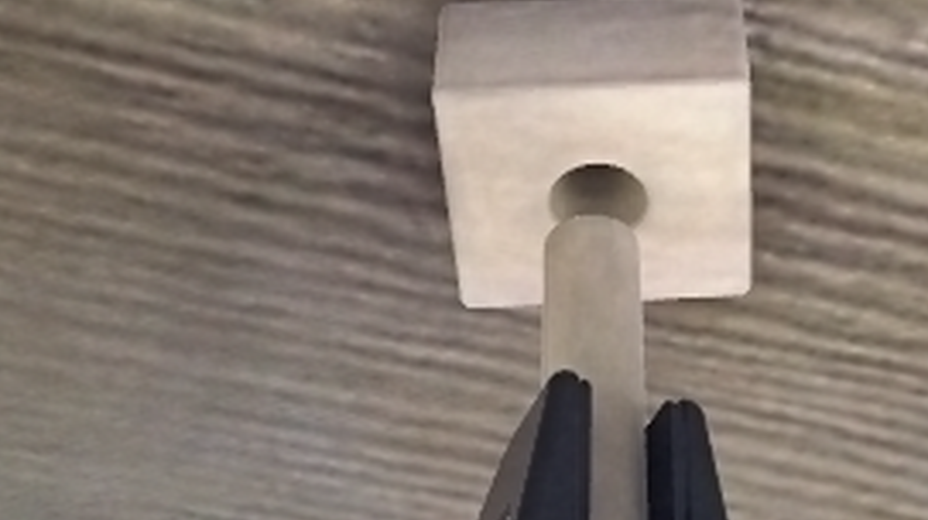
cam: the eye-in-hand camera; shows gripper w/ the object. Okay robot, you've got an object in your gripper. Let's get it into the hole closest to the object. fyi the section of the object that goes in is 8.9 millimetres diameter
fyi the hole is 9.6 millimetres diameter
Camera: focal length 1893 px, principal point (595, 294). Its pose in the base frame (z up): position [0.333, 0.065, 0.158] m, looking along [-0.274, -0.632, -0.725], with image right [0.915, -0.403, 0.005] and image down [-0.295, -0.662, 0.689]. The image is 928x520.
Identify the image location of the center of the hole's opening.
(597, 204)
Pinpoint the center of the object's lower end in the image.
(591, 244)
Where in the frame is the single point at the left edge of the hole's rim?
(548, 205)
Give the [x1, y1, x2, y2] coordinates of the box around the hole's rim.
[548, 167, 646, 241]
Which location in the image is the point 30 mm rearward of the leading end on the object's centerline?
(596, 513)
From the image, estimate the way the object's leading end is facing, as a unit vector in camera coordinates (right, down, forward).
[-0.02, -0.75, 0.66]
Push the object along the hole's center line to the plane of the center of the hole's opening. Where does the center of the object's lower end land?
(590, 151)
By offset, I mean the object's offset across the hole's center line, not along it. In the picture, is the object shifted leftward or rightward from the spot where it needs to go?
It's shifted leftward.
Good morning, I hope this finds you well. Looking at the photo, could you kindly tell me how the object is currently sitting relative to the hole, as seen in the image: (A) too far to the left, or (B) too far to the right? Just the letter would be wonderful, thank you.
A
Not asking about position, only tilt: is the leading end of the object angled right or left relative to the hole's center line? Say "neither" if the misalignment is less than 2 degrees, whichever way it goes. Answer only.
neither
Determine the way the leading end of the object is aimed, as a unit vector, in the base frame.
[0.02, 0.08, -1.00]
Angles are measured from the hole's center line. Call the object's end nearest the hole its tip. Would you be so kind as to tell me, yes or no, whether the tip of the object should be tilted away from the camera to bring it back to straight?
Yes
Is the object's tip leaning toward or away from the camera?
It's leaning toward the camera.
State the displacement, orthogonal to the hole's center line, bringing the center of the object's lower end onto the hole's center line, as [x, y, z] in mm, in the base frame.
[-2.1, -6.6, 0.0]
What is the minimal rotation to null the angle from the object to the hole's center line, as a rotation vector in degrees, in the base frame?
[-5, 1, 0]
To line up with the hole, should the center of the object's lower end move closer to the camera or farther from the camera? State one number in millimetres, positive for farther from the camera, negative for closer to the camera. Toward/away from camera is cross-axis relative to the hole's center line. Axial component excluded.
6.9
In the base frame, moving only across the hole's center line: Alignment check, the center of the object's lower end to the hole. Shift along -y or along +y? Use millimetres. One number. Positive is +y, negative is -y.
-6.6
